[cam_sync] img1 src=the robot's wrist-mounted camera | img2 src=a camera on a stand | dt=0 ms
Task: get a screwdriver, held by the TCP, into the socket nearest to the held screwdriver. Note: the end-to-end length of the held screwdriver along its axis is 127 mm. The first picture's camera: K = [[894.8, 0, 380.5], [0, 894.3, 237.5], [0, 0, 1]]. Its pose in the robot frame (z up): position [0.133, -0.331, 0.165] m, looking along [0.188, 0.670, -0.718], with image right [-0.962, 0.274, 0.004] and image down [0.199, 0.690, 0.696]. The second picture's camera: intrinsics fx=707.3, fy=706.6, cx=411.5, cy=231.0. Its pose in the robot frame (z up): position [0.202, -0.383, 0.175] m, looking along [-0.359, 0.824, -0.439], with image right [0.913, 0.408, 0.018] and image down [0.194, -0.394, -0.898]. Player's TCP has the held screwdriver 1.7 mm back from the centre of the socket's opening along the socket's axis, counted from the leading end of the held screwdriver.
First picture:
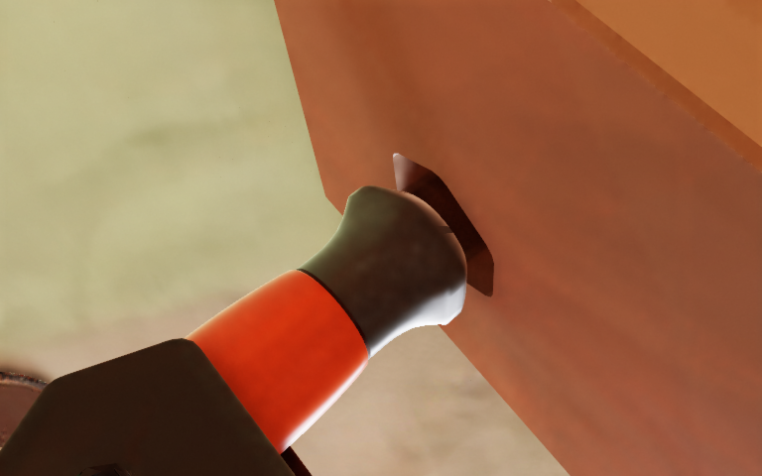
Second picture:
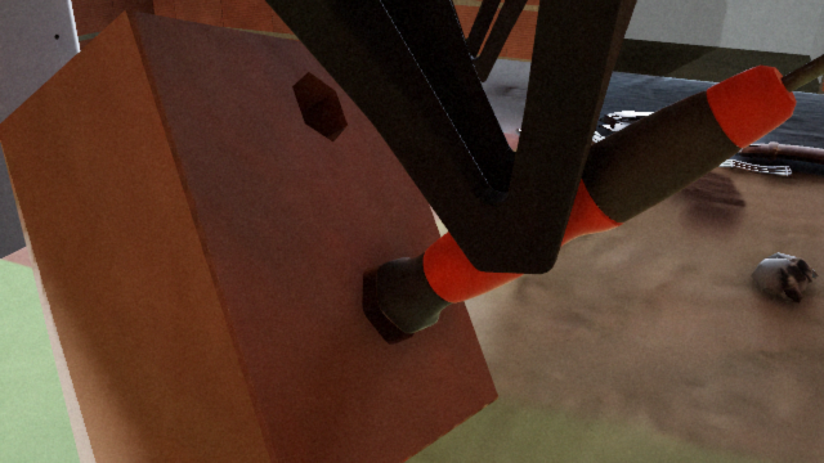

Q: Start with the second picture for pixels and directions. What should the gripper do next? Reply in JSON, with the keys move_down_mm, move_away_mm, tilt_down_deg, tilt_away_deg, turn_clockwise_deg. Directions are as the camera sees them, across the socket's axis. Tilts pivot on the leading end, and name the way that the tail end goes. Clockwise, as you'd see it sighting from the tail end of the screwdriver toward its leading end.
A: {"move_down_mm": -0.1, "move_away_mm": -0.2, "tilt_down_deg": 7, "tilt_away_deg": 4, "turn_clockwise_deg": 0}
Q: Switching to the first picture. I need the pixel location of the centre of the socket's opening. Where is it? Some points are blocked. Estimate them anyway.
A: (442, 225)
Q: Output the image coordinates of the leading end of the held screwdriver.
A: (429, 234)
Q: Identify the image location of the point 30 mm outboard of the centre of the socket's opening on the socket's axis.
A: (211, 386)
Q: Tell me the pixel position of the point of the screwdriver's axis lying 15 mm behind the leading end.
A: (326, 318)
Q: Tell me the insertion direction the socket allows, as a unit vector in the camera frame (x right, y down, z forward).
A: [0.80, -0.55, 0.24]
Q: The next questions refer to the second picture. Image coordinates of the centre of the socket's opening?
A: (389, 303)
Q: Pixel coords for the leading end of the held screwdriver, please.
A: (396, 301)
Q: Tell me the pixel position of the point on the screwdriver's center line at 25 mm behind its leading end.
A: (481, 253)
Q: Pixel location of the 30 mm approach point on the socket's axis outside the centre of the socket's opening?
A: (505, 260)
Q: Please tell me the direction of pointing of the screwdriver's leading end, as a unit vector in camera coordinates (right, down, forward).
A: [-0.68, 0.43, 0.59]
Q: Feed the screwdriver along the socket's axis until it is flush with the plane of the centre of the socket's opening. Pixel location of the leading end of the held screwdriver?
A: (390, 303)
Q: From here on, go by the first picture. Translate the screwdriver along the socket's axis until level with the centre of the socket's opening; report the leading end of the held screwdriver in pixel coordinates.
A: (442, 226)
